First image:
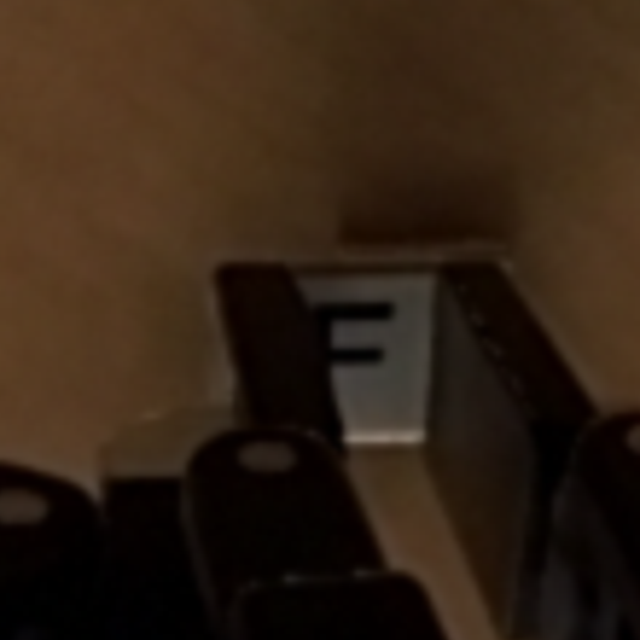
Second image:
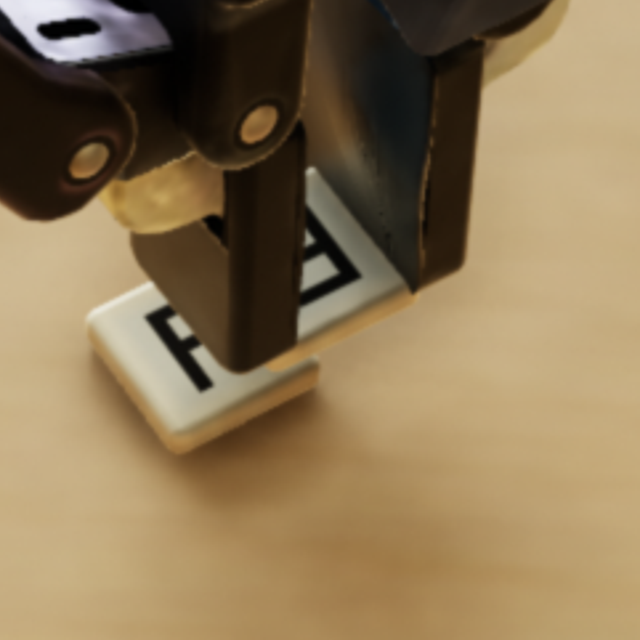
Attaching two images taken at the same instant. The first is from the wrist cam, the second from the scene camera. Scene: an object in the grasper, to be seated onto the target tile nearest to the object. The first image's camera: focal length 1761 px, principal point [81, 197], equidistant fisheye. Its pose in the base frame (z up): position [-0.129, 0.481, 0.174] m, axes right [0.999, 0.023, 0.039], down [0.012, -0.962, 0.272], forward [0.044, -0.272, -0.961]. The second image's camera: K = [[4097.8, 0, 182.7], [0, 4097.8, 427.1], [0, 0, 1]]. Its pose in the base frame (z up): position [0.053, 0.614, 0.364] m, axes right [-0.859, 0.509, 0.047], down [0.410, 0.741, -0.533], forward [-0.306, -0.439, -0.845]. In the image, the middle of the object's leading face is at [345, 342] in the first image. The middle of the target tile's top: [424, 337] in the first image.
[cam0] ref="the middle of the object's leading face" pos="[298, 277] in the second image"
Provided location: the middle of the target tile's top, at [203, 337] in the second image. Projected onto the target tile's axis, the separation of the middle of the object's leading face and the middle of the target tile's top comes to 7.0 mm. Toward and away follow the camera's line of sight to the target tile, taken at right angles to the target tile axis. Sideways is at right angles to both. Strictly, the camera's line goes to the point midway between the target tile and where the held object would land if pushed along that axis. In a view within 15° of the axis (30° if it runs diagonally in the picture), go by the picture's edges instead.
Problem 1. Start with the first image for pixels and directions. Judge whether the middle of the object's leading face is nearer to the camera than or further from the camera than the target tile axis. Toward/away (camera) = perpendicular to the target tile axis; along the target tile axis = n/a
nearer

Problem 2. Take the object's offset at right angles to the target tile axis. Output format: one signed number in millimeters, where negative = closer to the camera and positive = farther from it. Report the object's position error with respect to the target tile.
-7.1

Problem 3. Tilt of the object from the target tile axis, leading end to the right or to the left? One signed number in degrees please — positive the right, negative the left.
0

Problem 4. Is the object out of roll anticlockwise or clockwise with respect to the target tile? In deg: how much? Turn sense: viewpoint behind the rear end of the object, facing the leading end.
1 deg clockwise

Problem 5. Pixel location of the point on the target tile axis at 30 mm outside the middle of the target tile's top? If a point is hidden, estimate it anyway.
[498, 454]

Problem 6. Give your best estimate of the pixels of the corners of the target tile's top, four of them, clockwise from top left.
[339, 253], [516, 249], [504, 417], [332, 424]

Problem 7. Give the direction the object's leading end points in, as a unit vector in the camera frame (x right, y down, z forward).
[-0.04, -0.28, 0.96]

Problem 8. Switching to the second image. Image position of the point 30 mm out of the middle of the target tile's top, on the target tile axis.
[219, 171]

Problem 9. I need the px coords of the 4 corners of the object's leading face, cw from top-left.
[174, 250], [325, 178], [423, 304], [271, 380]

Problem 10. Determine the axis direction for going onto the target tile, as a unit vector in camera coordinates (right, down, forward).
[-0.05, 0.53, 0.84]

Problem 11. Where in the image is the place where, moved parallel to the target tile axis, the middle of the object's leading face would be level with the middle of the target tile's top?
[293, 314]

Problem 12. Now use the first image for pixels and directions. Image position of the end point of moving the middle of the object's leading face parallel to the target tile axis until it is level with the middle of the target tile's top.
[333, 318]
